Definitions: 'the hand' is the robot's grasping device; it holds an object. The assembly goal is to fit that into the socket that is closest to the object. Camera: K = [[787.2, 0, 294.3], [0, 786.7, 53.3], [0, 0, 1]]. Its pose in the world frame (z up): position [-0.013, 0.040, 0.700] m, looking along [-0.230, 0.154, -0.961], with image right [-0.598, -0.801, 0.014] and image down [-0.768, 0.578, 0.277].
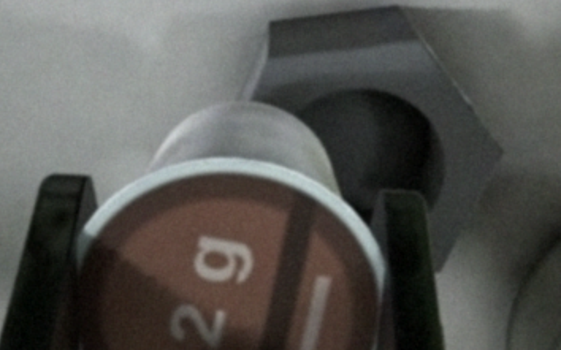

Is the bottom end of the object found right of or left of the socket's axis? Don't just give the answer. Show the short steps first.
Leading end at [243, 184], socket at [357, 171]
Gap along the axis ≈ 18.4 mm
Pushed straight in, it lands at [247, 148]
Its miss has a component of 109.0 px left
Scale that way ≈ 4.45 px/mm
Offset = 109.0 / 4.45 = 24.5 mm
Answer: left

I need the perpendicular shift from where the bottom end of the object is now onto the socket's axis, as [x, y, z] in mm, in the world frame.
[-19.4, -16.6, 0.0]

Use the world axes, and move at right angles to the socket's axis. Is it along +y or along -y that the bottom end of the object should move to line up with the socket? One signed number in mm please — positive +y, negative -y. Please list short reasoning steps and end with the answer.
Move right ≈ 24.5 mm, along [-0.55, -0.83, 0.00]
Move farther from the camera ≈ 7.1 mm, along [-0.83, 0.55, 0.00]
y: 24.5 × -0.83 + 7.1 × 0.55 = -16.4 mm
Answer: -16.4

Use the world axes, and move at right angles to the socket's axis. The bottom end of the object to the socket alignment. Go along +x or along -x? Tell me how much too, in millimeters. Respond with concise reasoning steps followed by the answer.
Move right ≈ 24.5 mm, along [-0.55, -0.83, 0.00]
Move farther from the camera ≈ 7.1 mm, along [-0.83, 0.55, 0.00]
x: 24.5 × -0.55 + 7.1 × -0.83 = -19.4 mm
Answer: -x, 19.4 mm

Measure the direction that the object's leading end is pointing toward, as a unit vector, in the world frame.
[-0.02, 0.01, -1.00]

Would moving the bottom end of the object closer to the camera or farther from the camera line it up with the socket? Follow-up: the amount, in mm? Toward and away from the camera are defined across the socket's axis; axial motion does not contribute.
farther, 7.1 mm

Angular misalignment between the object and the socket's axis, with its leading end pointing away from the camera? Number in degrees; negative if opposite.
1

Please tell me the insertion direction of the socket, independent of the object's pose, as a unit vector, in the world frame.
[0.00, 0.00, -1.00]

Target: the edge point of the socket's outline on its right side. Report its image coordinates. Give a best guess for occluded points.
[445, 165]

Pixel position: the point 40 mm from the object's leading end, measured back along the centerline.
[229, 293]

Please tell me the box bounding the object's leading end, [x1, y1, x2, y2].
[153, 98, 332, 265]

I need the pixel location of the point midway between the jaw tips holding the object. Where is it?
[234, 207]

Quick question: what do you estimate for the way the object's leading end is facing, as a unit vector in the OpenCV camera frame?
[-0.01, -0.25, 0.97]

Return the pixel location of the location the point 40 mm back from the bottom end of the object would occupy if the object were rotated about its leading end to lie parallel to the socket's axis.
[230, 298]
